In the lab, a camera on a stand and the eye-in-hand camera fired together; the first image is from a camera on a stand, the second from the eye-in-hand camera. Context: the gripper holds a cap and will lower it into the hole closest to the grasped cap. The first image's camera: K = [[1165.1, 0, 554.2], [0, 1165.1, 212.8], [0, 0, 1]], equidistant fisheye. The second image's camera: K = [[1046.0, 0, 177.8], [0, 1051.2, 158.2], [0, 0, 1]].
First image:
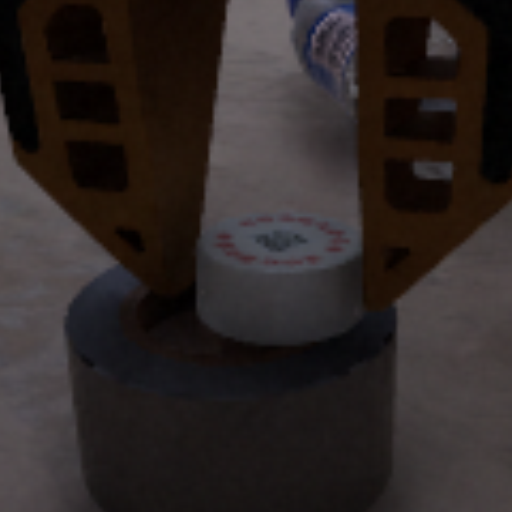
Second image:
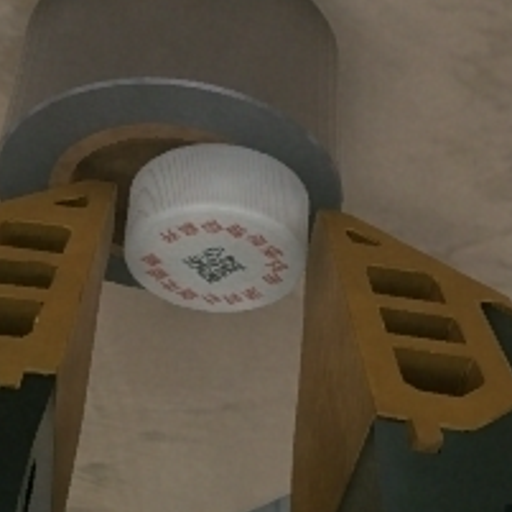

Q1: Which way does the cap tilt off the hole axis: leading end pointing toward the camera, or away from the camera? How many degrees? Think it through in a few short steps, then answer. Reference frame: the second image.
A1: If it were straight, the cap would be seen about 54° from end-on
It's seen about 52° from end-on
Its tail end leans 54 - 52 = 2° toward the camera, so its leading end points away from the camera
Answer: away, 2 degrees
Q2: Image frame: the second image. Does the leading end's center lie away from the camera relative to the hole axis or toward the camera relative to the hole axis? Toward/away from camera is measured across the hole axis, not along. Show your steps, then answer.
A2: The second image: leading end at [219, 202], hole at [166, 201]
The first image: leading end at [281, 306], hole at [230, 309]
Let g be the gap along the axis, d the offset away from the second image's camera, and s the offset to the right in the second image
s ≈ 9.0 mm
In the second image it looks -0.8 mm out along the axis: 0.81 g + 0.59 d - 0.02 s = -0.8
In the first image it looks 0.2 mm out along the axis: 0.89 g - 0.44 d - 0.11 s = 0.2
Solving: g = 0.5 mm, d = -1.7 mm
Answer: toward
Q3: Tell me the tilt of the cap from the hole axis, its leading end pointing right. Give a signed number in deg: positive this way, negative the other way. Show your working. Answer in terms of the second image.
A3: Leading end at [219, 202]
10 mm back along its center line: [215, 250]
If it were straight, that would be at [215, 251]
The difference has a component of 0.5 px left
At about 6.09 px/mm, that's 0.5 / 6.09 = 0.1 mm
Its tail end leans asin(0.1 / 10) = 1° that way, so its leading end points right
Answer: 1
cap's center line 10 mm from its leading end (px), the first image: [280, 254]
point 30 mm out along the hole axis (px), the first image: [226, 150]
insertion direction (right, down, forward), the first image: [-0.09, 0.92, 0.38]
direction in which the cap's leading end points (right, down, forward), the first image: [-0.08, 0.93, 0.35]
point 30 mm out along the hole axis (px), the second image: [149, 357]
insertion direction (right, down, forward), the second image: [0.08, -0.78, 0.62]
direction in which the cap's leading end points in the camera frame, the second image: [0.09, -0.76, 0.65]
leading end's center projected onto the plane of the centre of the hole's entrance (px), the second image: [219, 199]
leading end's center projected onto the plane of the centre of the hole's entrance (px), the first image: [281, 308]
